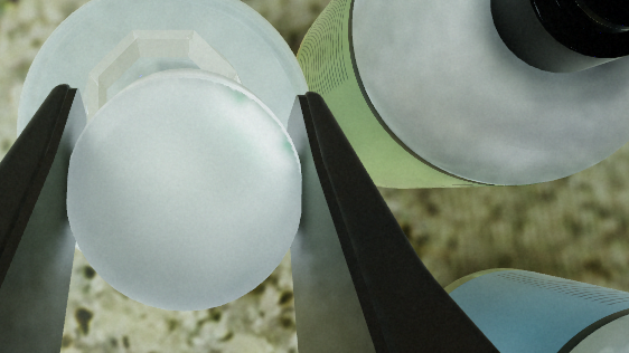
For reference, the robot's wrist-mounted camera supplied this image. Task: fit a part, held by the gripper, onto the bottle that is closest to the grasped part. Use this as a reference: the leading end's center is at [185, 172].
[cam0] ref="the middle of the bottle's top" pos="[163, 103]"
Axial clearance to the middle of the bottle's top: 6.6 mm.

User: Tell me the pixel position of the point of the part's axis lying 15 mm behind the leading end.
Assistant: [184, 190]
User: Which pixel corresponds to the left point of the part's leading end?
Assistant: [80, 172]
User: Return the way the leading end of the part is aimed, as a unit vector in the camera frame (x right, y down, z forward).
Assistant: [-0.02, -0.07, 1.00]
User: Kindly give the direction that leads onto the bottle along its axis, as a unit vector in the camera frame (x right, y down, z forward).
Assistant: [-0.04, 0.10, 0.99]
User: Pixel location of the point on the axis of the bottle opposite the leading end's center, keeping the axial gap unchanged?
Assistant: [162, 98]
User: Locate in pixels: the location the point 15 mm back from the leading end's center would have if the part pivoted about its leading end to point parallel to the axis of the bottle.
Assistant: [187, 169]
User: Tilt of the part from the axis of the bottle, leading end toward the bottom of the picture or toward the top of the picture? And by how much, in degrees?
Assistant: Up, 10°
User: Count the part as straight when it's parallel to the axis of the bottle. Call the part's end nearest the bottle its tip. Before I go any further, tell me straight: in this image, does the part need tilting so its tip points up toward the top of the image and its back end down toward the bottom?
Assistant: No
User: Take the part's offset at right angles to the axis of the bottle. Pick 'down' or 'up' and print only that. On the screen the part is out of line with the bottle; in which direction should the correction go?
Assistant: up
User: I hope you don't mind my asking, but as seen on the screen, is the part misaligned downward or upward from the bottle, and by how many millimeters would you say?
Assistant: Downward, 10 mm
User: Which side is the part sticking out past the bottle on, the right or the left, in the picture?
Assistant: right
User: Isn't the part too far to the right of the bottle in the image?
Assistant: Yes
